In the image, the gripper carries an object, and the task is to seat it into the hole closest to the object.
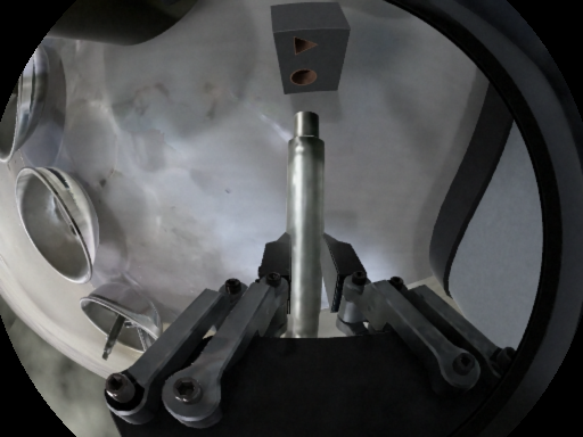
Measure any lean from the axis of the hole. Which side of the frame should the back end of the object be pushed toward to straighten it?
Right
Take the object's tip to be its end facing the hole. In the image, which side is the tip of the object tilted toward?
Right
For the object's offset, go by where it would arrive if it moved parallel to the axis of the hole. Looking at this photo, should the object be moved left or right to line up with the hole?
It should be moved right.
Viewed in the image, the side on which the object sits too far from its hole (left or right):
Left
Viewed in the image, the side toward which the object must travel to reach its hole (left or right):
Right
